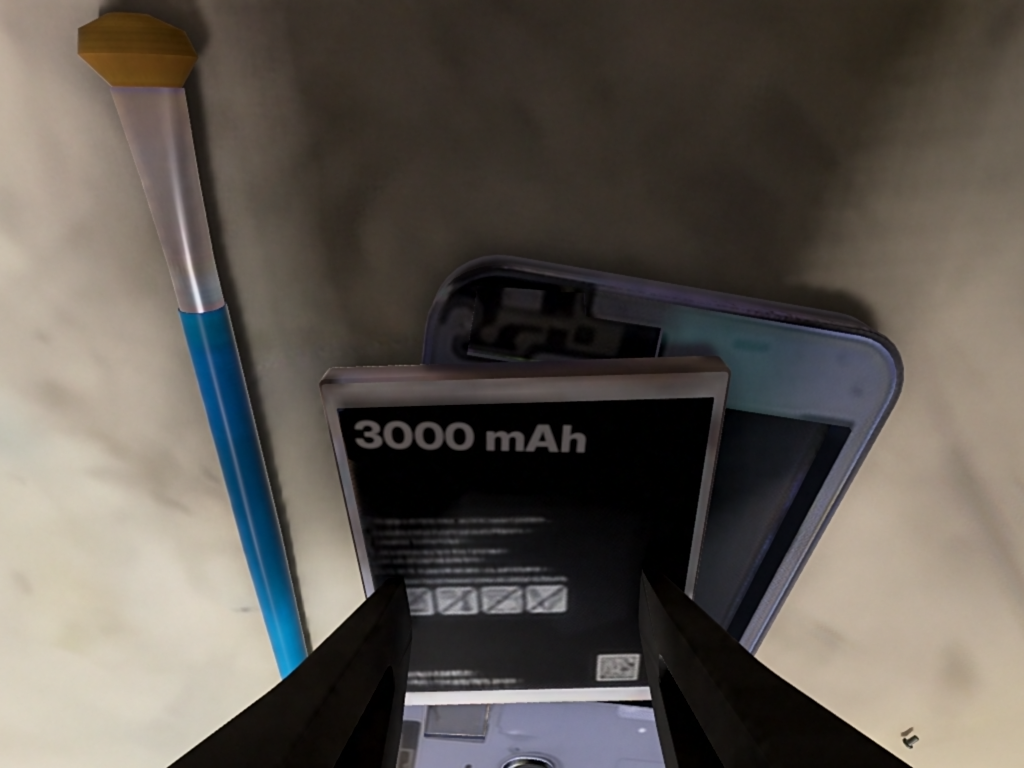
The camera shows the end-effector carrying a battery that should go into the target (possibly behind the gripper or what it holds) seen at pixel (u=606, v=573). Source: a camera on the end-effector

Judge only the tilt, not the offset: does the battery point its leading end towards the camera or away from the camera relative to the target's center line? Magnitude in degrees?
0°
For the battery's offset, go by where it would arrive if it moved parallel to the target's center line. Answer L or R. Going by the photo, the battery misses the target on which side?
L
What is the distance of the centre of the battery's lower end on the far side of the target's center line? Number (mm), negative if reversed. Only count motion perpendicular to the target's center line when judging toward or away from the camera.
-9
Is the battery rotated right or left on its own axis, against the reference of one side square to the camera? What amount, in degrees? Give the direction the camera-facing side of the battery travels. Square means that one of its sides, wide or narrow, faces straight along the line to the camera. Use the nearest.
0°
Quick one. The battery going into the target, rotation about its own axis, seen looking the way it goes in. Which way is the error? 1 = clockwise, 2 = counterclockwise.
2
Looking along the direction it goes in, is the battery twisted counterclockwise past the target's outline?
Yes.
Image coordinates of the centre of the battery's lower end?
x=528, y=549
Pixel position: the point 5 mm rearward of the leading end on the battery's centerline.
x=528, y=568
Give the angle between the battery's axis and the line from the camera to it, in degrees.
44
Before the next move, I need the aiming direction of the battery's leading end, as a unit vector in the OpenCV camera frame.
[0.00, -0.46, 0.89]
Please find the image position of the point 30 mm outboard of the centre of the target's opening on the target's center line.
x=637, y=727
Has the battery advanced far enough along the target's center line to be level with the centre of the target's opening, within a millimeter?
yes
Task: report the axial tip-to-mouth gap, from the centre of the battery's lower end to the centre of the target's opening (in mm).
0
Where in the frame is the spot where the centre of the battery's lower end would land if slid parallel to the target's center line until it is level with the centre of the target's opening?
x=528, y=547
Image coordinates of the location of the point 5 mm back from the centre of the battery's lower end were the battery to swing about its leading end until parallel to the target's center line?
x=528, y=568
